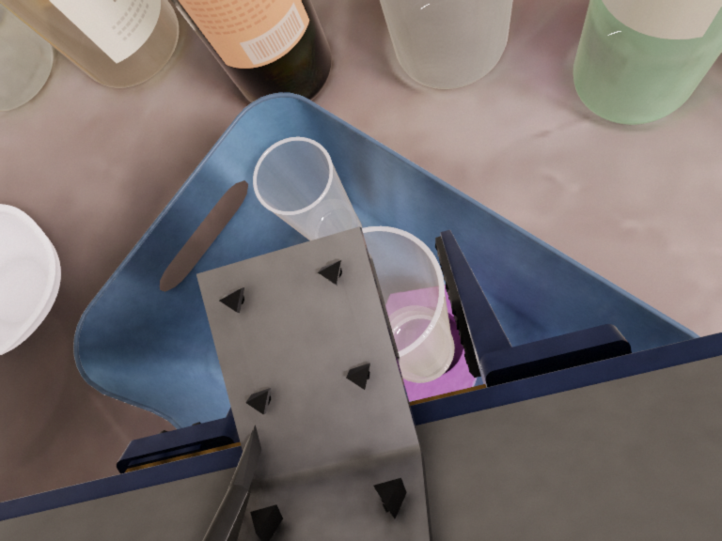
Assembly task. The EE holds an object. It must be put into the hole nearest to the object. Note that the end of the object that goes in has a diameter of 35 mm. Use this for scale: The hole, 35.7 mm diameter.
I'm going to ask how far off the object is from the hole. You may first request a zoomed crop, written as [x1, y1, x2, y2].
[350, 290, 490, 430]
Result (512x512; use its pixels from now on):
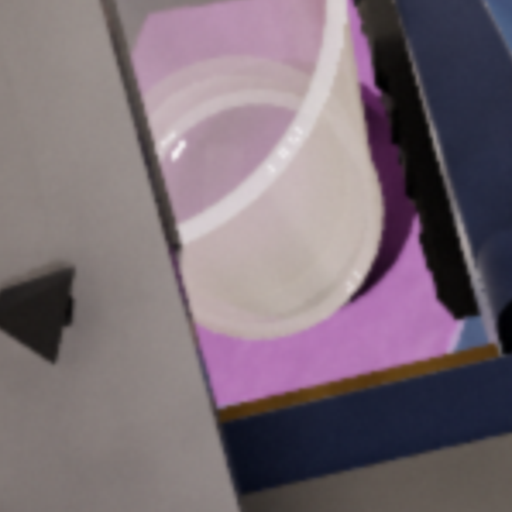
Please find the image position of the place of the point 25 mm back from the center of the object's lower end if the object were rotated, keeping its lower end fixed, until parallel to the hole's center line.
[236, 192]
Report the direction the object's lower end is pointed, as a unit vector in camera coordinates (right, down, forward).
[0.25, 0.31, 0.92]
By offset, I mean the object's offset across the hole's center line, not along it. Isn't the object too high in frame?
No
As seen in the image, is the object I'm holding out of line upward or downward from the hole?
downward
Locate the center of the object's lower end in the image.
[257, 213]
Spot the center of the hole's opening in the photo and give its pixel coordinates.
[286, 186]
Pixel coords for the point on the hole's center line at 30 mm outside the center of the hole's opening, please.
[264, 158]
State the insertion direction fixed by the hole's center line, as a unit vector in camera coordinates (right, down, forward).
[0.21, 0.24, 0.95]
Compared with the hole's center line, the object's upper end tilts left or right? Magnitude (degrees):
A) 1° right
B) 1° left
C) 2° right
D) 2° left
D
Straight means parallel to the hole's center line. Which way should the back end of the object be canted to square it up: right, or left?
It should be canted right.
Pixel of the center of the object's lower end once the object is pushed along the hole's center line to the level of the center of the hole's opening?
[260, 216]
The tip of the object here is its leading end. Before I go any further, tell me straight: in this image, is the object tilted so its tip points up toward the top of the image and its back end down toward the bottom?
No
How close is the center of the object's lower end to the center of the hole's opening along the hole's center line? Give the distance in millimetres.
Unclear from nearly end-on: roughly 0 to 25 mm. A side view would help.
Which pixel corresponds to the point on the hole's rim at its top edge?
[282, 59]
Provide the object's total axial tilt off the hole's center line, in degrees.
5
